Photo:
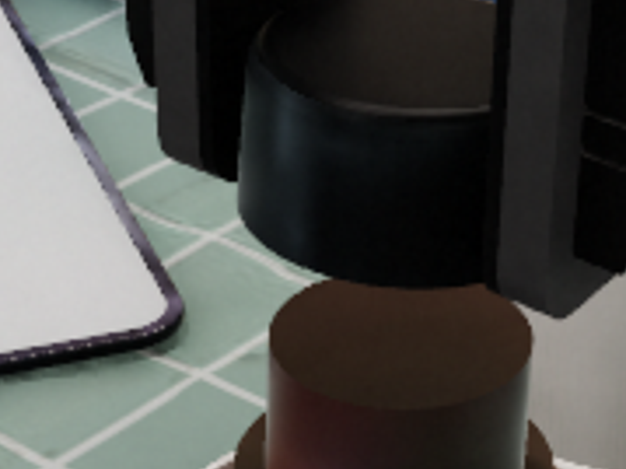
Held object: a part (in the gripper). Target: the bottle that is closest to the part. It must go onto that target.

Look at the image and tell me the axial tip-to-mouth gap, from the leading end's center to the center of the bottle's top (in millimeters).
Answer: 13.8 mm
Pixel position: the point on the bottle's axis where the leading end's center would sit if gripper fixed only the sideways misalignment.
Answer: (408, 207)
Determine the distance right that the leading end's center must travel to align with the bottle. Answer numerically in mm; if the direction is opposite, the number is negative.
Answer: 0.3
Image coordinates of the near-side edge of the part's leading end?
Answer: (400, 291)
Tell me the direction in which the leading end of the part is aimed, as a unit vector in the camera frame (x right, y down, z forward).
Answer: [-0.13, 0.93, 0.35]
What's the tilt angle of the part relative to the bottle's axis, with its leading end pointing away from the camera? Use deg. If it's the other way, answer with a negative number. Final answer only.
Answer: -1
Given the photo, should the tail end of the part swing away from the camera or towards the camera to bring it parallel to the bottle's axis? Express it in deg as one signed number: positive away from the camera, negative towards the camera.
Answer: -1
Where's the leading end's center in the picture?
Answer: (404, 208)
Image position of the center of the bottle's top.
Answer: (402, 334)
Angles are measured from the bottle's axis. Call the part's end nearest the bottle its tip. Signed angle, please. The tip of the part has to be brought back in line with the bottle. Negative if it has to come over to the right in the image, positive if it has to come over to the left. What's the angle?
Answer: -2°
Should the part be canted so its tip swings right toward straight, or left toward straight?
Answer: Right
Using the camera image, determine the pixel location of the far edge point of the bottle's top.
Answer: (405, 266)
